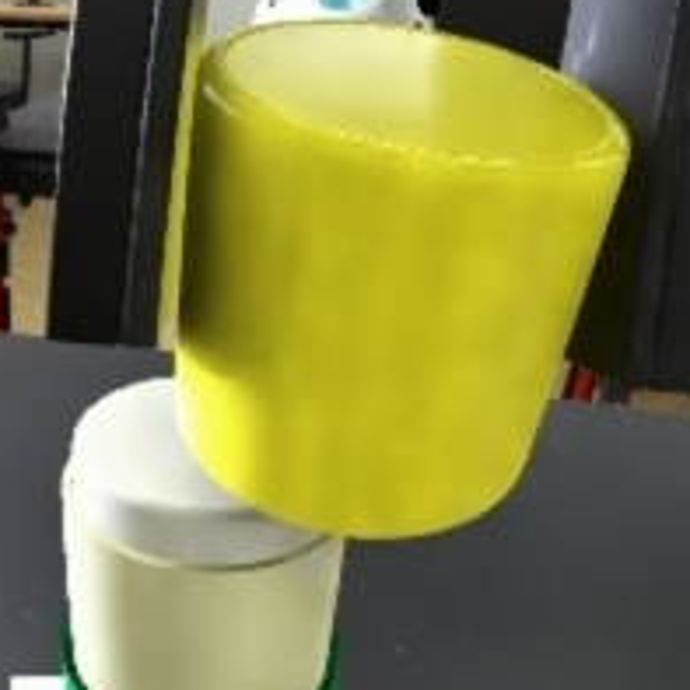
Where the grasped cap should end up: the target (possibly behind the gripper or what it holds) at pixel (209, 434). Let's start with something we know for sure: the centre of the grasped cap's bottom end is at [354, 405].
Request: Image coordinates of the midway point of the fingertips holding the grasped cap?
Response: [372, 353]
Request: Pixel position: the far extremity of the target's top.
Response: [225, 374]
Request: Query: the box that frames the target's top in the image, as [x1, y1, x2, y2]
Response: [72, 372, 347, 514]
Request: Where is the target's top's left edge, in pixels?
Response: [75, 418]
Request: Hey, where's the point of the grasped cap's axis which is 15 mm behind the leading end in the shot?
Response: [384, 252]
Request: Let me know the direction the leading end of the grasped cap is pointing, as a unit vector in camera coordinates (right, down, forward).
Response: [-0.20, 0.77, 0.61]
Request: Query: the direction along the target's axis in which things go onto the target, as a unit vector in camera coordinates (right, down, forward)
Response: [-0.17, 0.88, 0.44]
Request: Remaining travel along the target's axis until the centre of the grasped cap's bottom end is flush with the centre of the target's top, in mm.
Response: 5.8 mm
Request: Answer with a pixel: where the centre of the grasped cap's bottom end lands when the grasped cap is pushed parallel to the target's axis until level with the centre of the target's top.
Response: [345, 463]
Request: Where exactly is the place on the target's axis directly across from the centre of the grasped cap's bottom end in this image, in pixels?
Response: [213, 376]
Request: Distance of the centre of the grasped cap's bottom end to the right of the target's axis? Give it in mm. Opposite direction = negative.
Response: 12.3
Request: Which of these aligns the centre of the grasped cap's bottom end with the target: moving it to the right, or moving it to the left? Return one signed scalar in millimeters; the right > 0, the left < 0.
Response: -12.3
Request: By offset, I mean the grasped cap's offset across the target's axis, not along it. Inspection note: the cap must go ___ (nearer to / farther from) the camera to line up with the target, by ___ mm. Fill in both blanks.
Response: Farther from, 2.4 mm
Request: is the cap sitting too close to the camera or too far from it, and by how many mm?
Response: too close to the camera, 2.4 mm
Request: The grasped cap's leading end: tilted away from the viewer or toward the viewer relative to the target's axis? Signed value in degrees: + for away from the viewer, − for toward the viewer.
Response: 12
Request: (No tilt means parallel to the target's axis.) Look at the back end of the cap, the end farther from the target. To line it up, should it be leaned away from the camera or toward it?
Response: Away
